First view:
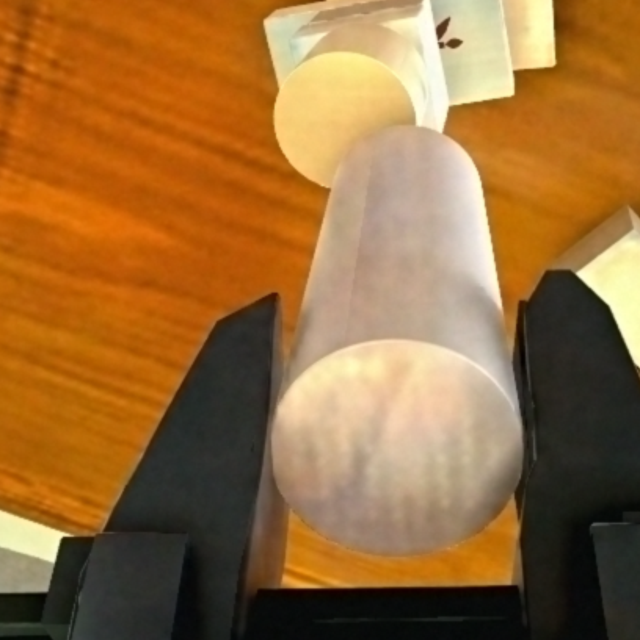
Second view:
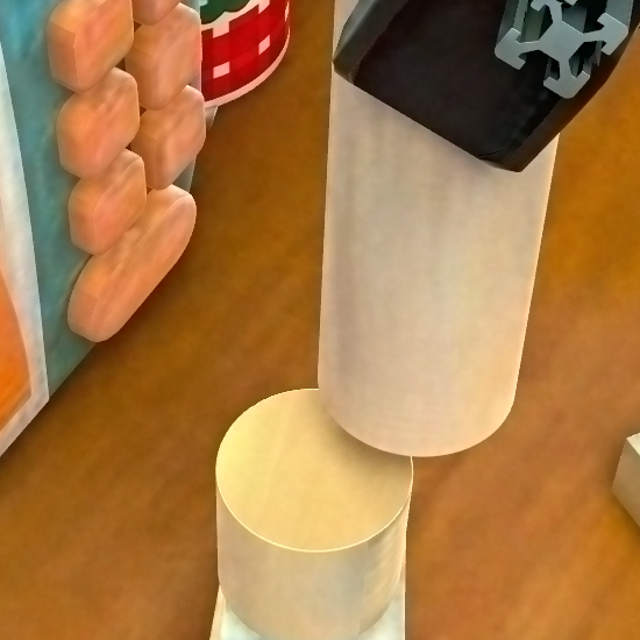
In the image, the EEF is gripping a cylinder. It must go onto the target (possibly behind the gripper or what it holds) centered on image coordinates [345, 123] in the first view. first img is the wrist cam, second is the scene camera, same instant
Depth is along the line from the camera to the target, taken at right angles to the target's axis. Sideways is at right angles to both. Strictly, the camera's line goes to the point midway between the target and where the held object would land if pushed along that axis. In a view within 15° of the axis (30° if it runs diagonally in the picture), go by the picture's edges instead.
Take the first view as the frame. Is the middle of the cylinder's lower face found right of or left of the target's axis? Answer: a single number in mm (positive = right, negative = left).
+16.9
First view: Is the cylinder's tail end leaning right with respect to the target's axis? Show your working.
Leading end at (406, 196)
50 mm back along its center line: (402, 307)
If it were straight, that would be at (375, 312)
The difference has a component of 23.3 px right
At about 6.56 px/mm, that's 23.3 / 6.56 = 3.6 mm
Its tail end leans asin(3.6 / 50) = 4° that way, so its leading end points left
So: Yes
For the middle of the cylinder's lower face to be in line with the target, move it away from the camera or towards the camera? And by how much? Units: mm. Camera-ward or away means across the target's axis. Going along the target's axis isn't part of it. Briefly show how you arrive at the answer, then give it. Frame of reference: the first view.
The first view: leading end at (406, 196), target at (345, 123)
The second view: leading end at (416, 381), target at (315, 467)
Let g be the gap along the axis, d the offset away from the first view's camera, and s the offset to the right in the first view
s ≈ 16.9 mm
In the first view it looks 6.9 mm out along the axis: 0.33 g + 0.94 d - 0.12 s = 6.9
In the second view it looks 13.6 mm out along the axis: 0.56 g - 0.43 d + 0.71 s = 13.6
Solving: g = 8.0 mm, d = 6.7 mm
So: 6.7 mm towards
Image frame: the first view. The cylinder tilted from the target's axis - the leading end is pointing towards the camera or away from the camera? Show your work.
If it were straight, the cylinder would be seen about 22° from end-on
It's seen about 20° from end-on
Its tail end leans 22 - 20 = 2° towards the camera, so its leading end points away from the camera
So: Away
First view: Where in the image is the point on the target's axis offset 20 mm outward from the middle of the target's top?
(328, 154)
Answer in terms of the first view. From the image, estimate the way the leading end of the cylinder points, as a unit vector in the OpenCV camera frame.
[0.01, -0.35, 0.94]
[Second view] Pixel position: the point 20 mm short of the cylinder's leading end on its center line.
(426, 289)
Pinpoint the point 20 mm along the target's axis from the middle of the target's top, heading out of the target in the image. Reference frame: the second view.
(319, 388)
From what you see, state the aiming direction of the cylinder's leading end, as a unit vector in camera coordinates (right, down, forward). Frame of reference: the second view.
[-0.12, 0.64, 0.76]
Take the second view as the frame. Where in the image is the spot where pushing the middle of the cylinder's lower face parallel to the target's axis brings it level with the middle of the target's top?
(413, 413)
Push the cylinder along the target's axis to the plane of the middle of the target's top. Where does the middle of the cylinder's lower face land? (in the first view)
(410, 182)
